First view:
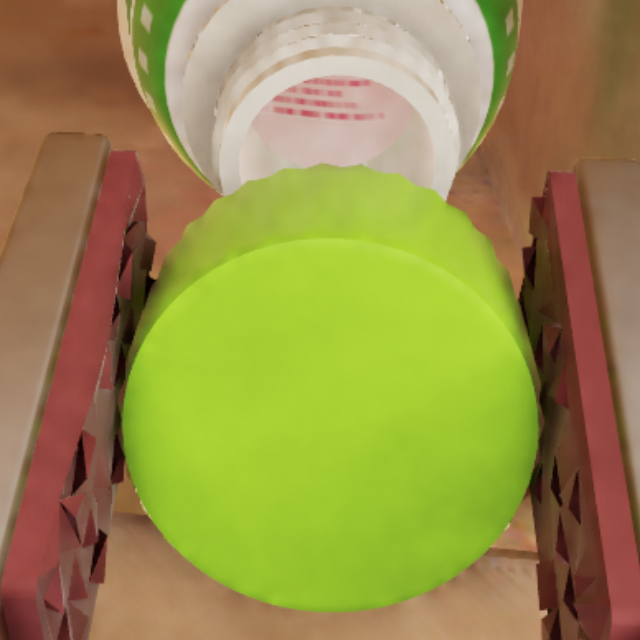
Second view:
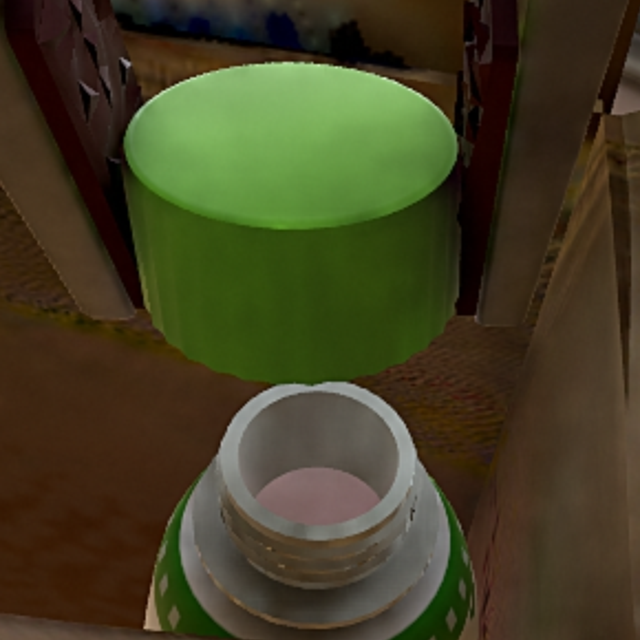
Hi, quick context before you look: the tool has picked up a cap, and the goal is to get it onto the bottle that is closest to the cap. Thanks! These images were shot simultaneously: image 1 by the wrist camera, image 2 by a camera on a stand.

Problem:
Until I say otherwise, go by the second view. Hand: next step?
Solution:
Swing the cap's back end 3° right and 12° toward the camera, pivoting on its leading end. Move the cap 1.8 mm right. Then guide it straight on.
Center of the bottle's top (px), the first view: (337, 166)
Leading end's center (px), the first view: (332, 347)
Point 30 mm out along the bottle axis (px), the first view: (352, 329)
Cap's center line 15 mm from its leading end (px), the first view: (329, 429)
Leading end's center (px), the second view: (304, 283)
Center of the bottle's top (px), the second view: (319, 455)
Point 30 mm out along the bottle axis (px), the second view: (322, 300)
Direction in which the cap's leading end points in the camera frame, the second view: [-0.08, 0.67, 0.74]
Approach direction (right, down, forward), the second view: [-0.15, 0.50, 0.85]
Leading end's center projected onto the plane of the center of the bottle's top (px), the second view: (305, 455)
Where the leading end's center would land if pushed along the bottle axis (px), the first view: (320, 166)
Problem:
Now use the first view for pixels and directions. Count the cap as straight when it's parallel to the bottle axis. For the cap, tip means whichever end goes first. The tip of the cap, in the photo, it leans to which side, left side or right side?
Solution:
right
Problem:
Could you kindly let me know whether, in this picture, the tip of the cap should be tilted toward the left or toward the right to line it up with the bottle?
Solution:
The tip should be tilted toward the left.
